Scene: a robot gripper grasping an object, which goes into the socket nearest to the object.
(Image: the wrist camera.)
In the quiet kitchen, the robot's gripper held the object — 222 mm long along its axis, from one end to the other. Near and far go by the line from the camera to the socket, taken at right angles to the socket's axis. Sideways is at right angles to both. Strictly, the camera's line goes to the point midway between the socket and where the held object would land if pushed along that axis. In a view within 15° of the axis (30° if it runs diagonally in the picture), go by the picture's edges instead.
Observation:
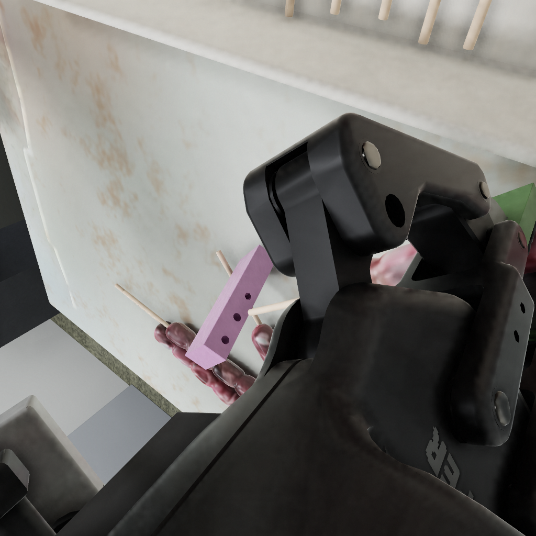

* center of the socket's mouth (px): (237, 317)
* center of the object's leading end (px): (250, 312)
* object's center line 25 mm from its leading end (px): (277, 305)
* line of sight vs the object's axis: 39°
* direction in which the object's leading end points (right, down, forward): [-0.65, 0.23, 0.73]
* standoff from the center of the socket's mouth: 15.1 mm
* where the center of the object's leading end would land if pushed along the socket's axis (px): (237, 319)
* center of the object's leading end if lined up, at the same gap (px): (249, 310)

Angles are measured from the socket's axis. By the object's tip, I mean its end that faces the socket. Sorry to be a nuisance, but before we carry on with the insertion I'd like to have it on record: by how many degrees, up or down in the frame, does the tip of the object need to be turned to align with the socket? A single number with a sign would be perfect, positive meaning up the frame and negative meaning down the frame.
-10°

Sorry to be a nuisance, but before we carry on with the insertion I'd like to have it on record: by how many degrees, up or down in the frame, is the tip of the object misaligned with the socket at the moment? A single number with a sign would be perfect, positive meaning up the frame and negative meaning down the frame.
+10°

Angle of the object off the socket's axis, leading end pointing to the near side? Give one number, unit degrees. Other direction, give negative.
+2

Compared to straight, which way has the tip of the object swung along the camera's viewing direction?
Toward the camera
